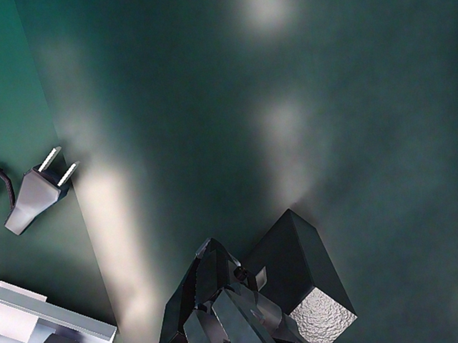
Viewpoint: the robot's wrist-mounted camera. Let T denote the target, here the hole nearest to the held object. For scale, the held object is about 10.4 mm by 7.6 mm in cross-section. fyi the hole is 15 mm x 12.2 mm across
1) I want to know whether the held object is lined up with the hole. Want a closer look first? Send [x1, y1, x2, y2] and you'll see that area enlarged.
[180, 210, 290, 320]
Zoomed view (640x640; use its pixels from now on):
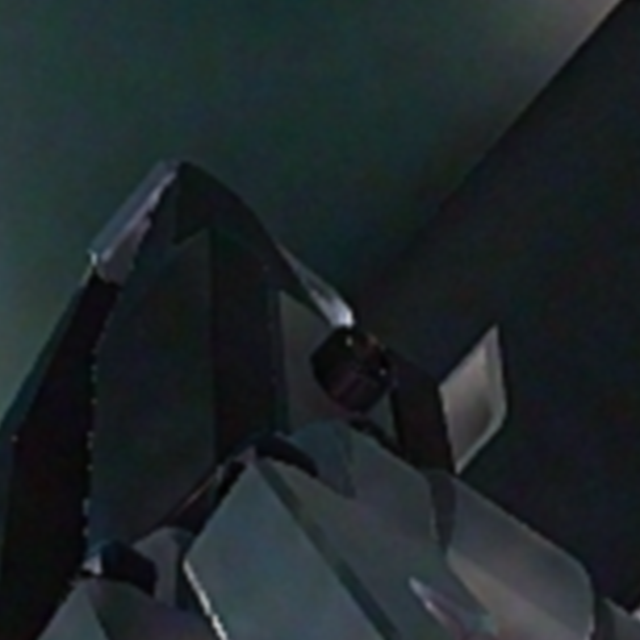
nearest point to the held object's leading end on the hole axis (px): (303,355)
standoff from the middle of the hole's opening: 13.7 mm
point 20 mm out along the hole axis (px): (243,314)
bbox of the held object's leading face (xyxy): [264, 296, 358, 419]
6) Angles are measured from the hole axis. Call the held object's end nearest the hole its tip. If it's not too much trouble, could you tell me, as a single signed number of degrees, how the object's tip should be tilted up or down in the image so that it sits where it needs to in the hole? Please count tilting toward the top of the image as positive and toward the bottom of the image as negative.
+4.0°
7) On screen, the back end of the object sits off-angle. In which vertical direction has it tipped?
Up
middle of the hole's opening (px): (432,445)
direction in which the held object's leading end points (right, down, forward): [0.76, 0.64, 0.10]
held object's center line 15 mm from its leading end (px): (172,244)
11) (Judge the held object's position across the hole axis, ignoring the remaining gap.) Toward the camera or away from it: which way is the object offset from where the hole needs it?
Toward
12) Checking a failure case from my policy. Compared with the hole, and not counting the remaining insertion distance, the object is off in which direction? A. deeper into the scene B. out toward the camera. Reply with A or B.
B
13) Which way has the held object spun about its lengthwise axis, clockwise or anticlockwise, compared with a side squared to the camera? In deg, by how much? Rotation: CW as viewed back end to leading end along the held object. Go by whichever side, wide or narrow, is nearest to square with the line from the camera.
clockwise, 6.1 degrees
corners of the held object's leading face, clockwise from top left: (342,296), (358,318), (276,419), (264,392)
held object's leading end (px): (310,356)
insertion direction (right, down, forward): [0.80, 0.59, 0.13]
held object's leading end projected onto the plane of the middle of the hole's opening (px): (440,446)
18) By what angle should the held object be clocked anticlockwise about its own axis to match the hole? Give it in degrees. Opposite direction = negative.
-18.5
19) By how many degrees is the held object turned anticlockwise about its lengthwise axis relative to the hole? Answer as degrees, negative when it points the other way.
18.5
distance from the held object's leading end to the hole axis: 1.7 mm
